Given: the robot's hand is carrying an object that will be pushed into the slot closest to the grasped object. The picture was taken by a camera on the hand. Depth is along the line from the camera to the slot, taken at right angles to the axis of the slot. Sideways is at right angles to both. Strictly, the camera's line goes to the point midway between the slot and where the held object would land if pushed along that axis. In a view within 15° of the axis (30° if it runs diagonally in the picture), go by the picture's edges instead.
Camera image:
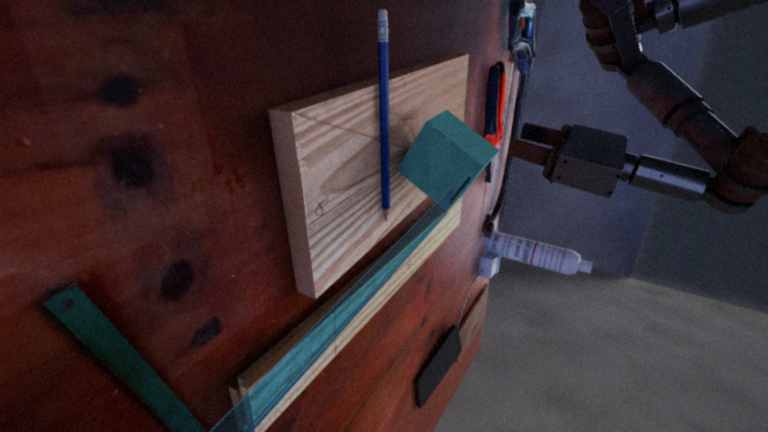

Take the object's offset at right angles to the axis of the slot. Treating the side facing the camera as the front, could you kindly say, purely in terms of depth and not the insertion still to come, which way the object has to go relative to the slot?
Toward the front
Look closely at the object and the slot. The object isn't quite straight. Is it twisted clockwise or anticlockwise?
anticlockwise
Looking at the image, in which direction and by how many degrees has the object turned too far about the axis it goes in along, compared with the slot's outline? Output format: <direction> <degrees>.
counterclockwise 17.1
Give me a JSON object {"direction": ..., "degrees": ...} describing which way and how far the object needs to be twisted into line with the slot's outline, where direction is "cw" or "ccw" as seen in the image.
{"direction": "cw", "degrees": 17.1}
